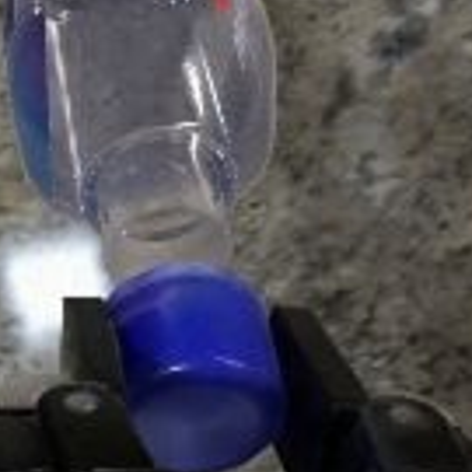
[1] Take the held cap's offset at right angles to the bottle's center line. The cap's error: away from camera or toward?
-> Away from the camera.
